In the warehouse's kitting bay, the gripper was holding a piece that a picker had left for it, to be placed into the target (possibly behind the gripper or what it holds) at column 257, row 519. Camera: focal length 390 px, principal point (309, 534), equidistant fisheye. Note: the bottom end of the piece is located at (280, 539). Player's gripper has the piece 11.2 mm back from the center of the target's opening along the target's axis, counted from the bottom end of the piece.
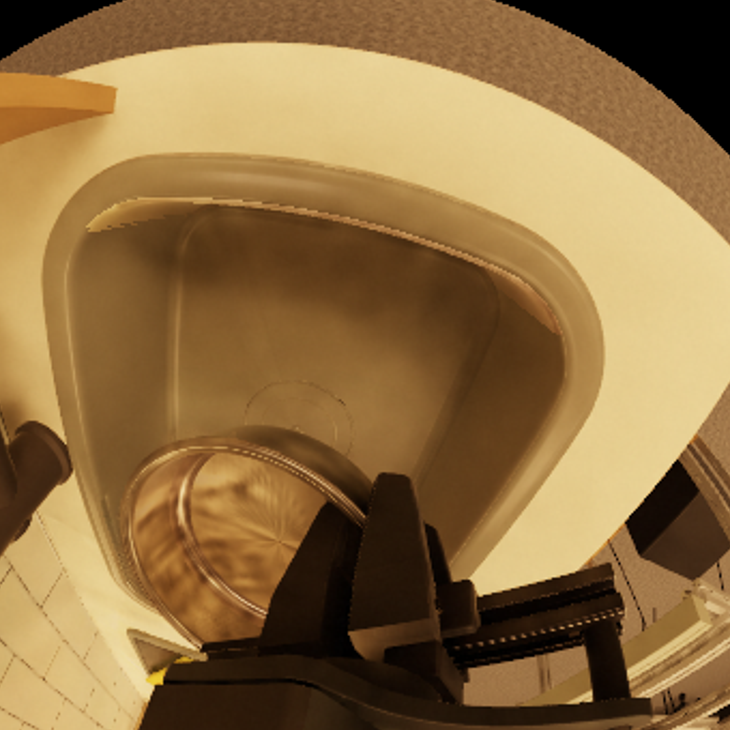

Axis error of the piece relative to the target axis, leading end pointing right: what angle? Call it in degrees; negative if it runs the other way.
12

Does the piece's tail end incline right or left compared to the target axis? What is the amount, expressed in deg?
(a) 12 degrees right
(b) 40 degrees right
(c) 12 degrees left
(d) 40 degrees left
c

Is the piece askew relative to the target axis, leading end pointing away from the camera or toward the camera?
Away

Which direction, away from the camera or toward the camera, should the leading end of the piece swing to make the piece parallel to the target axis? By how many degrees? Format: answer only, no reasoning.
Toward, 8 degrees

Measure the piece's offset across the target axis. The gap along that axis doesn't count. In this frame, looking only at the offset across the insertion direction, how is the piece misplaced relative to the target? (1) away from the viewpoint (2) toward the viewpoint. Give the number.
2

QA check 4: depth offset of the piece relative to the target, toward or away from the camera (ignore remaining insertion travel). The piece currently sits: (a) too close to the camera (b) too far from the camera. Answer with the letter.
a

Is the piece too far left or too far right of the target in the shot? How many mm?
Right, 10.7 mm
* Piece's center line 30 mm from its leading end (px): (241, 593)
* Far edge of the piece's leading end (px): (250, 604)
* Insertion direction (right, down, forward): [0.20, -0.72, 0.66]
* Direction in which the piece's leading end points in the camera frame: [0.34, -0.54, 0.77]
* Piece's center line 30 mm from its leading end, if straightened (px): (257, 609)
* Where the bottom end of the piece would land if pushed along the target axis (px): (287, 518)
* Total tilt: 15 degrees
